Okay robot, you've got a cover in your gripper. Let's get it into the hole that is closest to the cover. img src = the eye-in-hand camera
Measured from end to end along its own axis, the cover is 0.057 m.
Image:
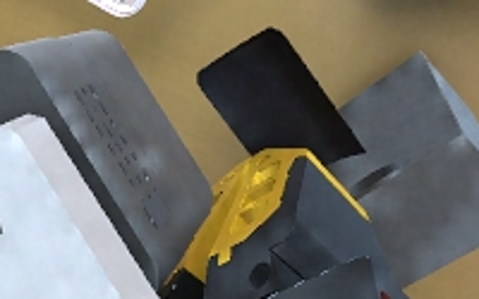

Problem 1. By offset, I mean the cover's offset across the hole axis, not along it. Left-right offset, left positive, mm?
8.6 mm
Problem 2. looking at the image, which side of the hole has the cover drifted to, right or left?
left
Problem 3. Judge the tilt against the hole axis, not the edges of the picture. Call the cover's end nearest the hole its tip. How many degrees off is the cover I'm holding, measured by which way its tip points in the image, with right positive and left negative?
-6°
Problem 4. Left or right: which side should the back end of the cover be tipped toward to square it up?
Left
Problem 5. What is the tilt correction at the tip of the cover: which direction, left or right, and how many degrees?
Right, 6°
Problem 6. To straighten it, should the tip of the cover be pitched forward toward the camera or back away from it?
The tip should be pitched forward toward the camera.
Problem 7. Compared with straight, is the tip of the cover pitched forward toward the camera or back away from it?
The tip is pitched back away from the camera.
